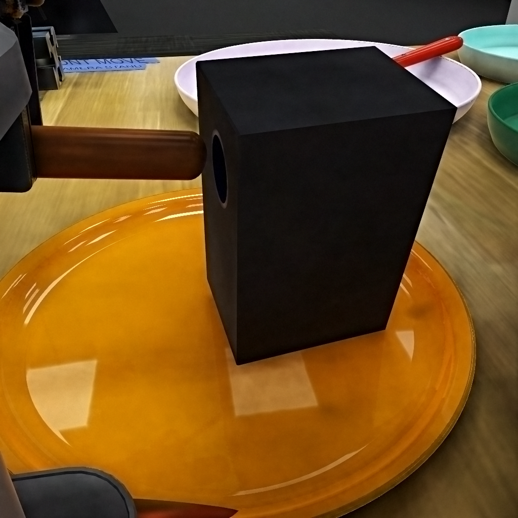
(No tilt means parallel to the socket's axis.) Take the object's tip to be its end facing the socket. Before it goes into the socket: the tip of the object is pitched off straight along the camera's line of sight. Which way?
Toward the lens

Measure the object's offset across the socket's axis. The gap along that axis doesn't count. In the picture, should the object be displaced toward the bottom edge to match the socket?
Yes

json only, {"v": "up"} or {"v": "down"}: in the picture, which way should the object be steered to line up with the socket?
{"v": "down"}

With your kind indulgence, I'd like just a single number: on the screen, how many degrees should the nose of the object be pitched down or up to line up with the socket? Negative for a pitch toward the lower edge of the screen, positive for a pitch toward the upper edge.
+10°

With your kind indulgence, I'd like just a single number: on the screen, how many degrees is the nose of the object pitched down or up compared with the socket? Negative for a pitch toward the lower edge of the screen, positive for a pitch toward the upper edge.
-10°

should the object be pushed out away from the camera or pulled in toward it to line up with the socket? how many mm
pushed out away from the camera, 3.2 mm
